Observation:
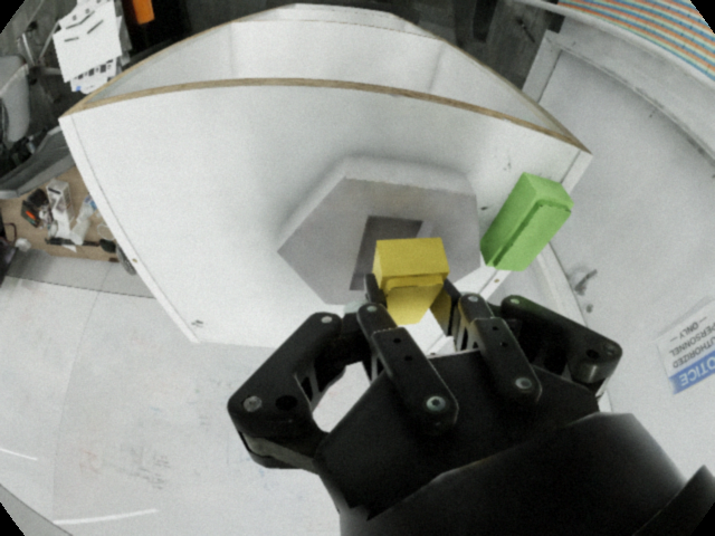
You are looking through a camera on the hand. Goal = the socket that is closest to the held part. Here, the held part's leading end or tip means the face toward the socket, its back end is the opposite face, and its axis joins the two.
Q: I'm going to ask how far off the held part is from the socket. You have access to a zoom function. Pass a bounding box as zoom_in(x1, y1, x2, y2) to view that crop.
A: zoom_in(330, 130, 540, 340)
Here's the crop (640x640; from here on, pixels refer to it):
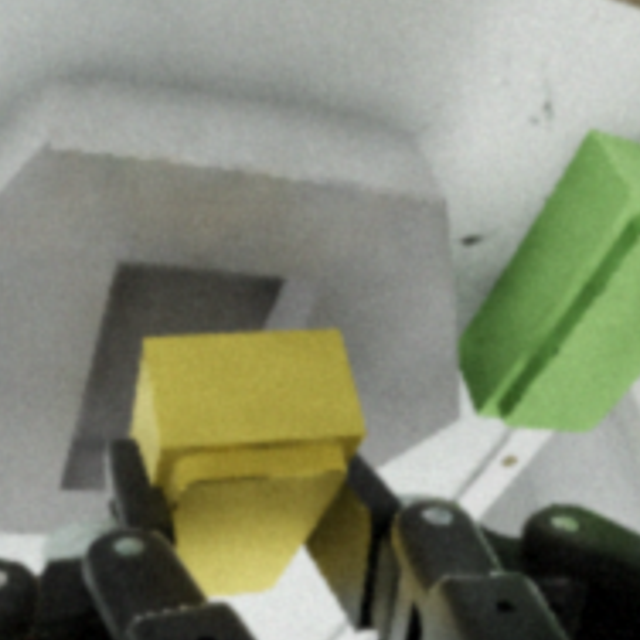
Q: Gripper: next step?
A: Tilt the held part's back end 9° towards the camera, pivoting on its leading end. Roll it 8° clockwise, as seen from its back end. Move the held part 6.4 mm left. Then slide it straight in.
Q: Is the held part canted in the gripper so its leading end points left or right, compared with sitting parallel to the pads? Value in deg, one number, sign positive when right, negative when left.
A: 0
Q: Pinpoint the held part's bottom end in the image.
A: x=214, y=429
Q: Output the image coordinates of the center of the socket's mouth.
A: x=176, y=399
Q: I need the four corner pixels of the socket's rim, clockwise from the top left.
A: x=117, y=259, x=324, y=283, x=217, y=497, x=59, y=489
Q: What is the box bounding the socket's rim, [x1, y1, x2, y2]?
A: [59, 259, 324, 497]
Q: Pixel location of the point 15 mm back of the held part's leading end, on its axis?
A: x=227, y=502
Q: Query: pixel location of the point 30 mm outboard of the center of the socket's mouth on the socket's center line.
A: x=192, y=533
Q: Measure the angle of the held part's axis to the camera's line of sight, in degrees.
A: 63
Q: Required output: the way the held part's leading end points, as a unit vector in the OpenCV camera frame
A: [-0.09, -0.88, 0.48]
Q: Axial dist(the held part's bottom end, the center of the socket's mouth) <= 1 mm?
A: No
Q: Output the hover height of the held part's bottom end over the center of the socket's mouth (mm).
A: 8.5
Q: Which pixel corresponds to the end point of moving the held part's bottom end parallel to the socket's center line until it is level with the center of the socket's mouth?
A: x=209, y=393
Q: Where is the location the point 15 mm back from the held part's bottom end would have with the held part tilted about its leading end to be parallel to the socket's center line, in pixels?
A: x=224, y=496
